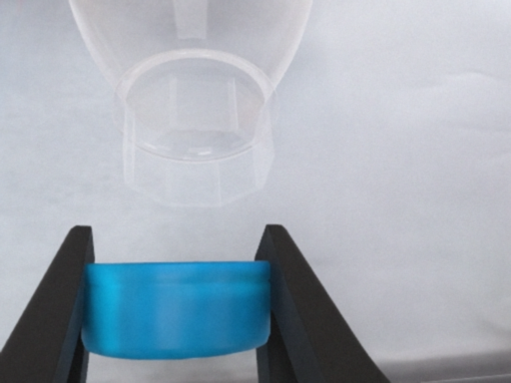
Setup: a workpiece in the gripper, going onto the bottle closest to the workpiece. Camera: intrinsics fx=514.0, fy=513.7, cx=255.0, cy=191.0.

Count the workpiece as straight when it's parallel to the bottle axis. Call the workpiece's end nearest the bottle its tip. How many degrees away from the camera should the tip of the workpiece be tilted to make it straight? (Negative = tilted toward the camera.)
24°
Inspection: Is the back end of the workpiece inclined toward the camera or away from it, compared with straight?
The back end is inclined 24° away from the camera.
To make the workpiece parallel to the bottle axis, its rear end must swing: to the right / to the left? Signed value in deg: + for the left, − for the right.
-1
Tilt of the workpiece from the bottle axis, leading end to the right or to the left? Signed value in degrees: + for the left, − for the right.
-1
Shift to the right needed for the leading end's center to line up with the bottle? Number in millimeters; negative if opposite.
4
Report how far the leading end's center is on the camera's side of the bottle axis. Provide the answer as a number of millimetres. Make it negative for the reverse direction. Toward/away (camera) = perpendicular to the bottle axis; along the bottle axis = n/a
-11
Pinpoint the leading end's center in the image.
[178, 262]
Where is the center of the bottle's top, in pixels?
[198, 170]
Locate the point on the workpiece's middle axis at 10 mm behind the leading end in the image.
[178, 319]
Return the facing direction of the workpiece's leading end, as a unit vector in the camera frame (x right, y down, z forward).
[-0.02, -0.99, 0.14]
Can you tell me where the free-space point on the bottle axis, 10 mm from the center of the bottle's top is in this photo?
[199, 220]
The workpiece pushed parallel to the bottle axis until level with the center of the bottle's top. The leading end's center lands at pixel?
[178, 201]
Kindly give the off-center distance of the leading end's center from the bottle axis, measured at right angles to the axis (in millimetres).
11
